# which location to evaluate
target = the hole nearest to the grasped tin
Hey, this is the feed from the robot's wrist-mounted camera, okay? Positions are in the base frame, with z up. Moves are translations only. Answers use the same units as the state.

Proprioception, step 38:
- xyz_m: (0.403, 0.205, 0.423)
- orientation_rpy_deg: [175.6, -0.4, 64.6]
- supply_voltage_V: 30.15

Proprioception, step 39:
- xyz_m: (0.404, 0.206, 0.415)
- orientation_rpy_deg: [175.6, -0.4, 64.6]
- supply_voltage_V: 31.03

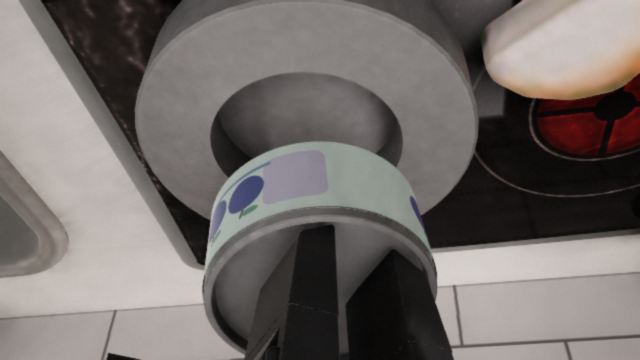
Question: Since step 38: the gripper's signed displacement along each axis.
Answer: (0.001, 0.001, -0.008)

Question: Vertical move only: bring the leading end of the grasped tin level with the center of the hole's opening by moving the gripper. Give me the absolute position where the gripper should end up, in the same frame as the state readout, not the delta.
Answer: (0.404, 0.206, 0.381)

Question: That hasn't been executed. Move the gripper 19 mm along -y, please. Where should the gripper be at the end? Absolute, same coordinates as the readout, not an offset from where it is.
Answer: (0.404, 0.187, 0.415)
